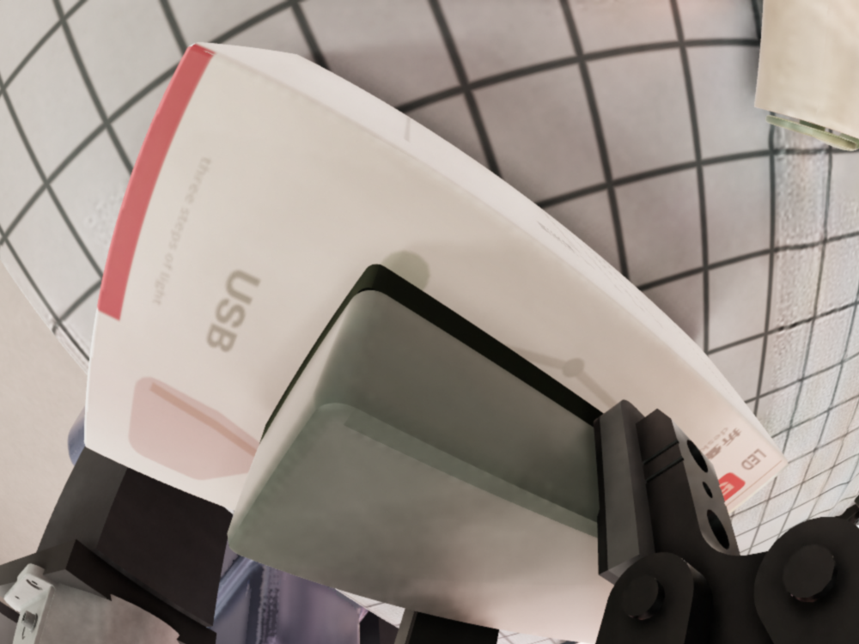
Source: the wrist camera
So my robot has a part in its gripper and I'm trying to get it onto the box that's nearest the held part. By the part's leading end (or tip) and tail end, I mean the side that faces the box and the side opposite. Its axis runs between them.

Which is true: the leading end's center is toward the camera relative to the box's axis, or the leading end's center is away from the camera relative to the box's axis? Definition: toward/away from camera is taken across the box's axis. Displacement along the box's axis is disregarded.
Toward
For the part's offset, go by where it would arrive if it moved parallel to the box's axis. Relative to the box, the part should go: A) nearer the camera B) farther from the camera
B
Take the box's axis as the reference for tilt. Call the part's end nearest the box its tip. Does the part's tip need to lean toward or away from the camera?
It needs to lean away from the camera.
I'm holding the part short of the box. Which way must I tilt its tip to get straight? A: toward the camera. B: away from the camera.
B
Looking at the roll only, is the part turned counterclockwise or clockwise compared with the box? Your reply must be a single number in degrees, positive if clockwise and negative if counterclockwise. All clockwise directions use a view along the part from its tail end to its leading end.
2
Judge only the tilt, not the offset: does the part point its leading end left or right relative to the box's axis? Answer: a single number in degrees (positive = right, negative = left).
8
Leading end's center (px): (529, 472)
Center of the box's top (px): (503, 473)
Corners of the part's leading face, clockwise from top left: (374, 256), (720, 496), (596, 563), (263, 426)
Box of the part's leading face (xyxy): [263, 256, 720, 563]
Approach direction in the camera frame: [-0.19, -0.66, 0.73]
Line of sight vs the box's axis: 51°
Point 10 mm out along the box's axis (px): (510, 504)
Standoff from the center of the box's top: 8 mm
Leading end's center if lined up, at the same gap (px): (508, 497)
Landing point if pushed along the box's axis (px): (522, 448)
